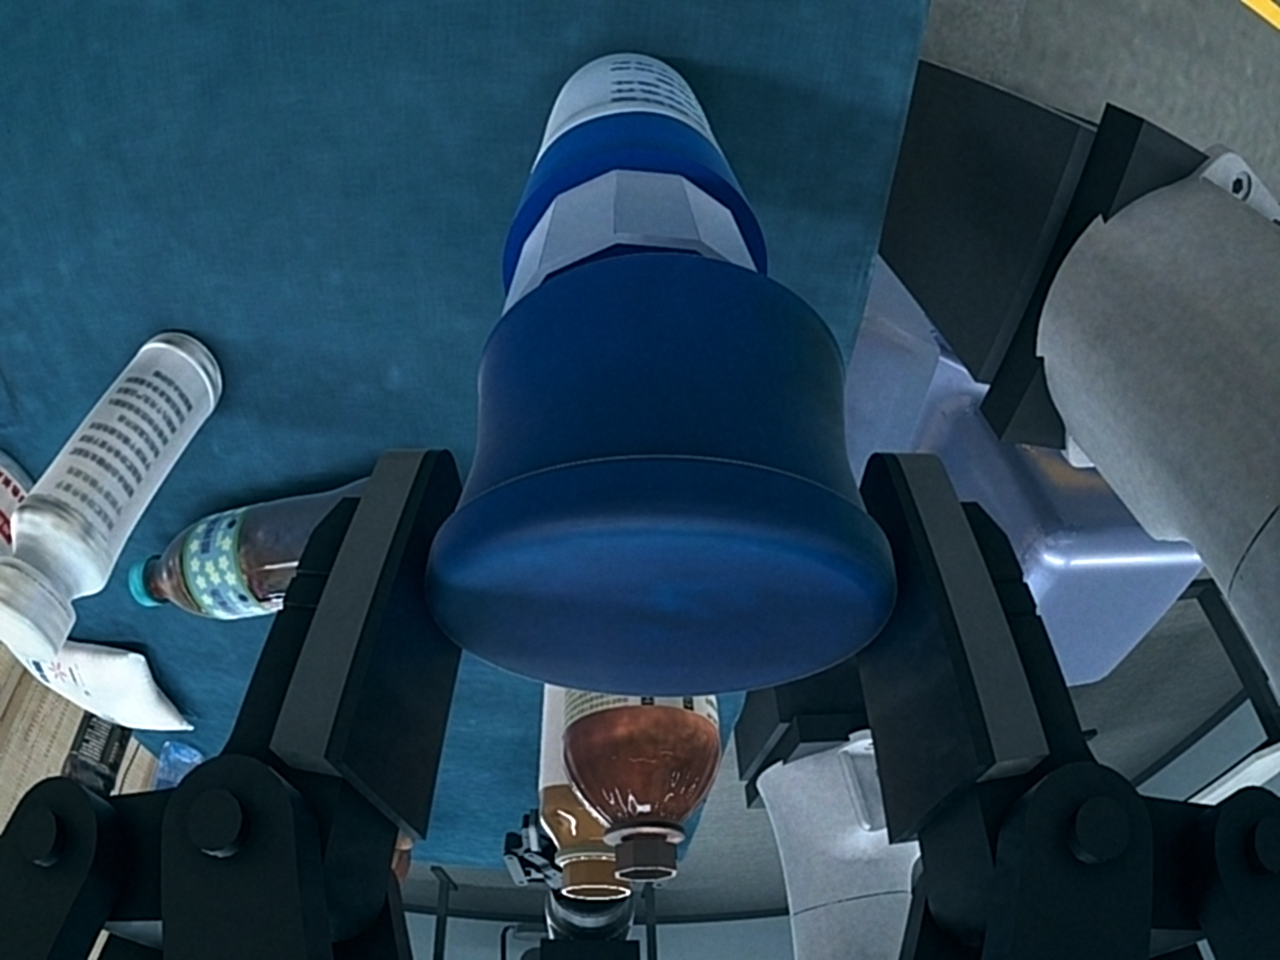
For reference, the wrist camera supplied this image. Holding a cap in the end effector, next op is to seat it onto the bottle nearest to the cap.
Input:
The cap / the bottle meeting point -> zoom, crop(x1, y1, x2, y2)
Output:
crop(310, 0, 1070, 760)
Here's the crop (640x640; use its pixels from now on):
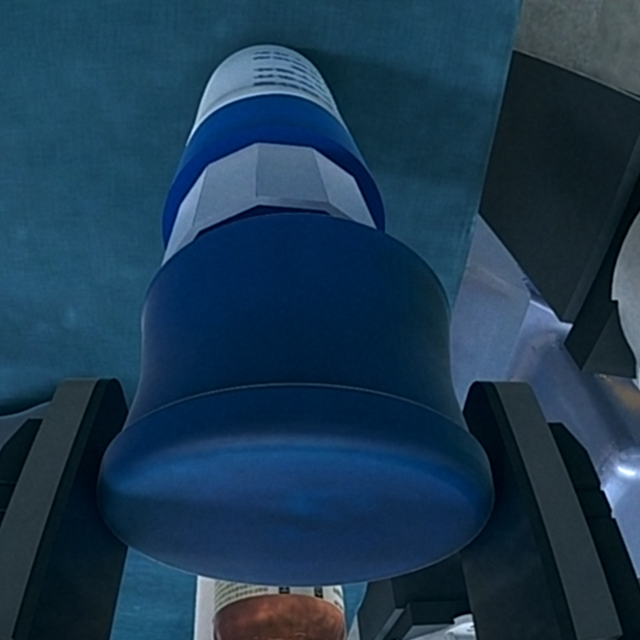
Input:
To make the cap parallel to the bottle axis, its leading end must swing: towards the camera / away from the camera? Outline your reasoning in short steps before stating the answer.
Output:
If it were straight, the cap would be seen about 36° from end-on
It's seen about 49° from end-on
Its rear end leans 49 - 36 = 13° away from the camera, so its leading end points towards the camera
Final answer: Away
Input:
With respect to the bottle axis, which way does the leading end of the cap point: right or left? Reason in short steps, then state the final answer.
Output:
Leading end at [296, 335]
30 mm back along its center line: [295, 522]
If it were straight, that would be at [310, 493]
The difference has a component of 17.4 px left
At about 8.54 px/mm, that's 17.4 / 8.54 = 2.0 mm
Its rear end leans asin(2.0 / 30) = 4° that way, so its leading end points right
Final answer: Right
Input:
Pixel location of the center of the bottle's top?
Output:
[278, 310]
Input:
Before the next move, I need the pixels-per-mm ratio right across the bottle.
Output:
6.2
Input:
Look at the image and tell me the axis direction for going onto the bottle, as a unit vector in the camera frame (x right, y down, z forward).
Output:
[-0.03, -0.68, 0.73]
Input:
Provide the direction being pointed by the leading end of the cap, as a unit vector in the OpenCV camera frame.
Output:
[0.02, -0.83, 0.56]
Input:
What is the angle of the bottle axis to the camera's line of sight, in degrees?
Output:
33
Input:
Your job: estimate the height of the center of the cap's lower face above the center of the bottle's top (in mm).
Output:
6.8
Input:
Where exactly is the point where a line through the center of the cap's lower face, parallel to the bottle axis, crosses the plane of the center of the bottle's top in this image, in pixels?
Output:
[293, 311]
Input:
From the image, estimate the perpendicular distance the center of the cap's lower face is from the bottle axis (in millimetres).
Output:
2.5
